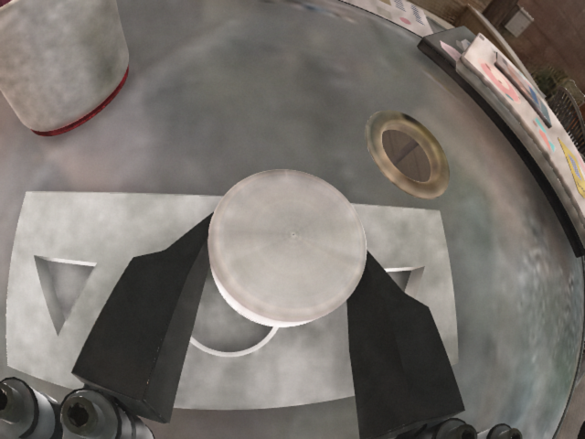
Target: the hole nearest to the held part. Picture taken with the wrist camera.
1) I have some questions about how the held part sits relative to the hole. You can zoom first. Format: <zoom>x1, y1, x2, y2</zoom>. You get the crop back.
<zoom>90, 130, 370, 410</zoom>
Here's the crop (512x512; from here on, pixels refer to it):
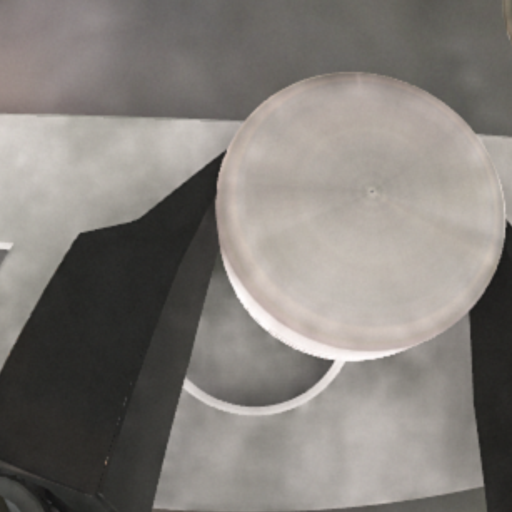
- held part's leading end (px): (348, 233)
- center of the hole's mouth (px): (252, 310)
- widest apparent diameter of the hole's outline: 211 px
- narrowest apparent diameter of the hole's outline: 204 px
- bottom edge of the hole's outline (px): (250, 415)
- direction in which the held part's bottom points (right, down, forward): [-0.21, 0.43, 0.88]
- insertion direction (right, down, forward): [-0.23, 0.34, 0.91]
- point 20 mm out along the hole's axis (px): (250, 305)
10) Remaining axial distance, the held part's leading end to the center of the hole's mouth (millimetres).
Hard to tell when looking along the axis: probably 15 to 26 mm. A side view would settle it.
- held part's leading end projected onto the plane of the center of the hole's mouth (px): (329, 253)
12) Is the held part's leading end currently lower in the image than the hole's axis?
no
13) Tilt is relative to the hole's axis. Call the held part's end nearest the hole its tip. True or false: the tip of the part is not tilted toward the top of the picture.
True
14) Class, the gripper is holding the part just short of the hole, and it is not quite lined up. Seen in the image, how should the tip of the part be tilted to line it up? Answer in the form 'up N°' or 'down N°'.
up 6°
